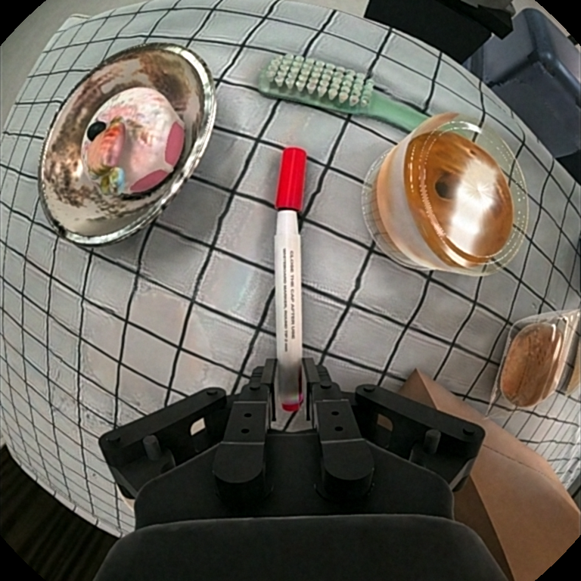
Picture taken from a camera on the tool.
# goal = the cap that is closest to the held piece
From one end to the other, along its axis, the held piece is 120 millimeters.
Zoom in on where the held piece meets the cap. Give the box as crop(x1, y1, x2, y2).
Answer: crop(240, 200, 340, 300)
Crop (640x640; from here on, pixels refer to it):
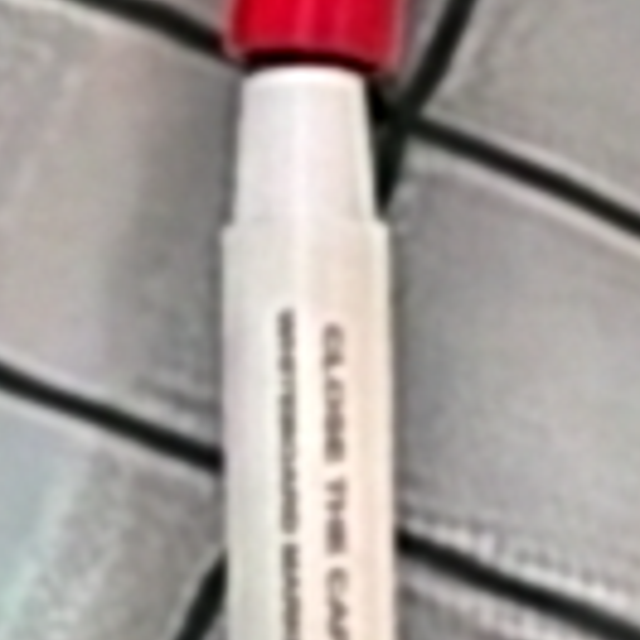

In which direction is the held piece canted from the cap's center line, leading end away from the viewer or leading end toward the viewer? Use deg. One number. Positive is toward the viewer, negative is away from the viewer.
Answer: -7

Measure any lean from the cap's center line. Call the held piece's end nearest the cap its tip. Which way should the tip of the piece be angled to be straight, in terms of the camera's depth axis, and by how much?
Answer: Toward the camera, 7°

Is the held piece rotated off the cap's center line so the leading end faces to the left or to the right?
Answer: Left

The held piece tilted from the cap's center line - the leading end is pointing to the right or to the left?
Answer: Left

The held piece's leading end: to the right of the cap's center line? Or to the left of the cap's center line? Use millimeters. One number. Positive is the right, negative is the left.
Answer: -0.5

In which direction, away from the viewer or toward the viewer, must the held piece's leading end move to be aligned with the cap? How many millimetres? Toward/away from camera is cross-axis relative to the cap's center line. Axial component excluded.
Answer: Hard to tell from this view: somewhere between 3.0 mm toward and 11.0 mm away. I'd look again from closer, or from another side.

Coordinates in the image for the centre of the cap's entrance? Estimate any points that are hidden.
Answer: [309, 61]

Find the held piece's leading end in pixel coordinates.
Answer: [302, 80]

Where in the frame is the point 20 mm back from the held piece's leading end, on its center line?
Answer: [306, 294]

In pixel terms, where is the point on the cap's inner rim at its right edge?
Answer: [382, 69]

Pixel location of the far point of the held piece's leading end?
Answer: [301, 95]

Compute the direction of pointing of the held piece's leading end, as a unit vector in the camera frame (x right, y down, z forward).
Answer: [-0.02, -1.00, -0.04]

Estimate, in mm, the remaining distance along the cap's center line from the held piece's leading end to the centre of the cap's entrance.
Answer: 2.1 mm

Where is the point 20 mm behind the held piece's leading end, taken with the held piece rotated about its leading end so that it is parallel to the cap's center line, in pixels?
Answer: [278, 294]

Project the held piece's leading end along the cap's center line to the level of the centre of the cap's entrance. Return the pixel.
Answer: [305, 58]
